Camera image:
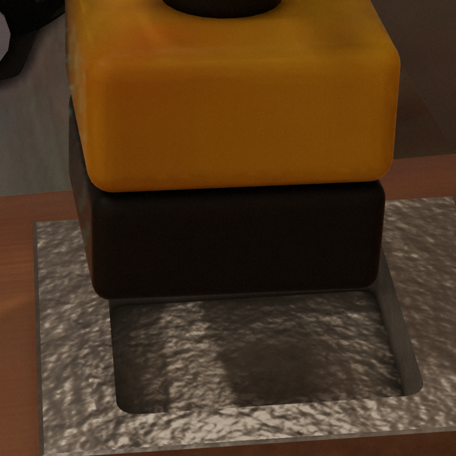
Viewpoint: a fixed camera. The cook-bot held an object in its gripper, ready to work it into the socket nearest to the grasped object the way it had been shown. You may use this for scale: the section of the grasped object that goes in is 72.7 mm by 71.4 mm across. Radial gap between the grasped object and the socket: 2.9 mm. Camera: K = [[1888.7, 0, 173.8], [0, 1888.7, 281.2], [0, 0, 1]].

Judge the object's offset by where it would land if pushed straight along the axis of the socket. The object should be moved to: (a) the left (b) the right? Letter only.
b

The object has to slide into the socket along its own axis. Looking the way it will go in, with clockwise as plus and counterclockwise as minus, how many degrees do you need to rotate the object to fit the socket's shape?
+3.7°

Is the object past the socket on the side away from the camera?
Yes

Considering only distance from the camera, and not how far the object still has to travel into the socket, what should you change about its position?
Move it closer to the camera

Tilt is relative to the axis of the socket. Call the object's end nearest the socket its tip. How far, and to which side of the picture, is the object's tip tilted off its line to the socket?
3.2° to the left

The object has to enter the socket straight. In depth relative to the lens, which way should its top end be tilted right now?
Toward the lens

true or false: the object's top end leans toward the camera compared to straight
false

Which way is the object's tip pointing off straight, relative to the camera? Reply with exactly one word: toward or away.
toward
